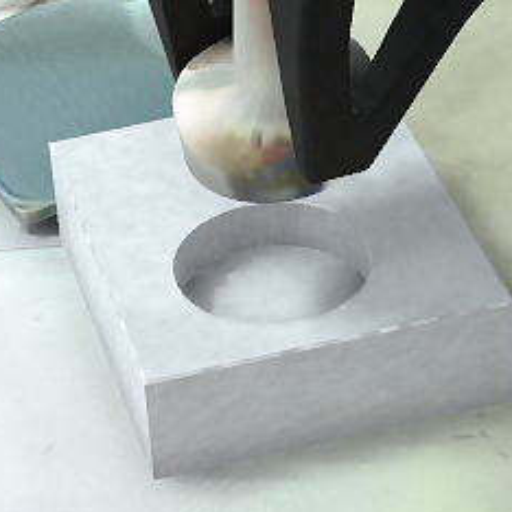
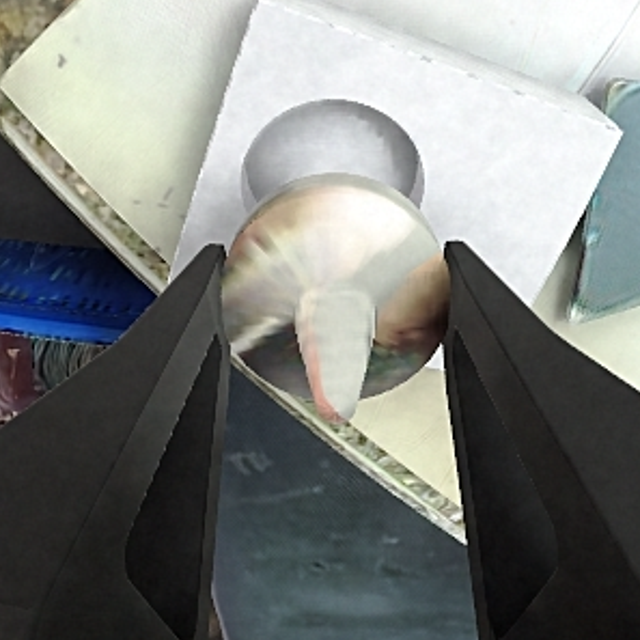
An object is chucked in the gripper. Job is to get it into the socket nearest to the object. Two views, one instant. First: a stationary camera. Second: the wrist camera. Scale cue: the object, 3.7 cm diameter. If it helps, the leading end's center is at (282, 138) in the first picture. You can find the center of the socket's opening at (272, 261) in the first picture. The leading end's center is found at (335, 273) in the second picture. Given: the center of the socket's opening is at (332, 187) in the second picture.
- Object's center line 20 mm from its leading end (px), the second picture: (335, 327)
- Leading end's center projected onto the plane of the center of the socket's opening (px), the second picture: (332, 204)
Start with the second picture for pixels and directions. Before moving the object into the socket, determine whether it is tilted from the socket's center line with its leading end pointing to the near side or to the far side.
Far side
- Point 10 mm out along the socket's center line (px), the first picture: (269, 220)
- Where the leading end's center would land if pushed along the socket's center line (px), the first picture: (288, 253)
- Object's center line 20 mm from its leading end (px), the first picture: (265, 55)
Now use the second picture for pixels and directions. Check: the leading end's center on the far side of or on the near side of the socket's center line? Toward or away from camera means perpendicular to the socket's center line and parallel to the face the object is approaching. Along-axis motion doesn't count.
Far side
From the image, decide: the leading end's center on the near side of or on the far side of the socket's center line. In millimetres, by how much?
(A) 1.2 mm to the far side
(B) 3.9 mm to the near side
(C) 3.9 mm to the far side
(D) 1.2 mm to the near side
C
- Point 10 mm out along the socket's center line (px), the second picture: (333, 209)
